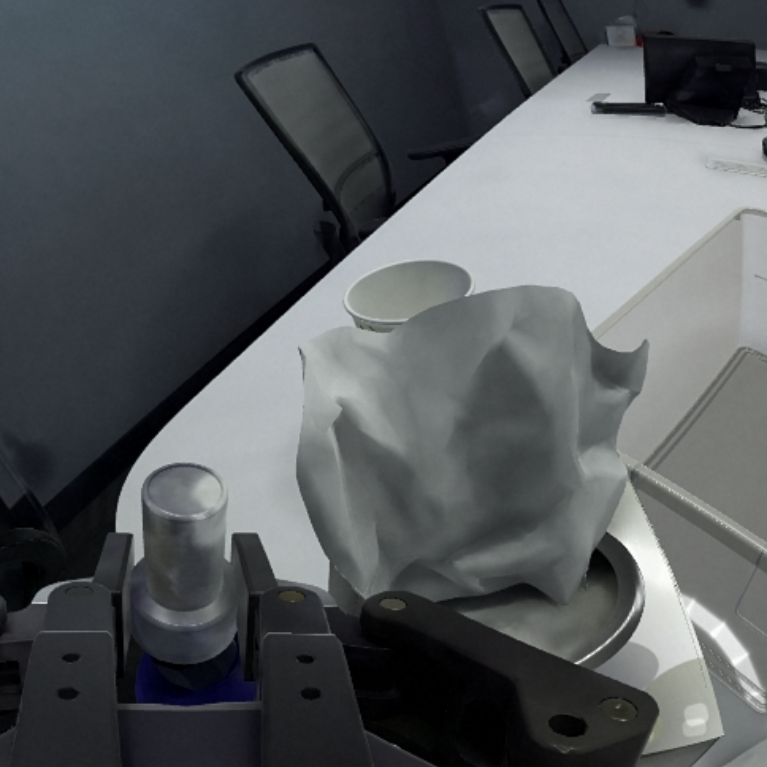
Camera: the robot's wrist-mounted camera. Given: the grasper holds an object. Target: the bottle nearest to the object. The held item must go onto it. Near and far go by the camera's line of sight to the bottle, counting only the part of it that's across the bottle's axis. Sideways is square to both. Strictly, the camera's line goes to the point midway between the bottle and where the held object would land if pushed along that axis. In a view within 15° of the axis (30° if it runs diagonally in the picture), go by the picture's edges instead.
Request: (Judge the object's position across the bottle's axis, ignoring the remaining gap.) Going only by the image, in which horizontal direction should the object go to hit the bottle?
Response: Leftward

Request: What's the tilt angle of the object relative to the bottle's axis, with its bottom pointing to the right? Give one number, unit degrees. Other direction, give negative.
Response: -20

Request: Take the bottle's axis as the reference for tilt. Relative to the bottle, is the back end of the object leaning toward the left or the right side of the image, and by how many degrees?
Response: Toward the right side, 20 degrees

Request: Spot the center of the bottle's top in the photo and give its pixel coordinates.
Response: (183, 634)

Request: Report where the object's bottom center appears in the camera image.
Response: (183, 619)

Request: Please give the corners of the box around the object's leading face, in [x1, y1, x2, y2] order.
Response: [129, 577, 237, 665]

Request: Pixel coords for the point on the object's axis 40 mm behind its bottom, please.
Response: (184, 509)

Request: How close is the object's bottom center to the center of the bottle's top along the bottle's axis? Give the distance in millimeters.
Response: 6 mm

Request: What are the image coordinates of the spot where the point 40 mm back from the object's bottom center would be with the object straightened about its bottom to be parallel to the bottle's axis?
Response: (114, 518)

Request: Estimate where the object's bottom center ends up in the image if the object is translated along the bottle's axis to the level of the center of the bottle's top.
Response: (192, 630)
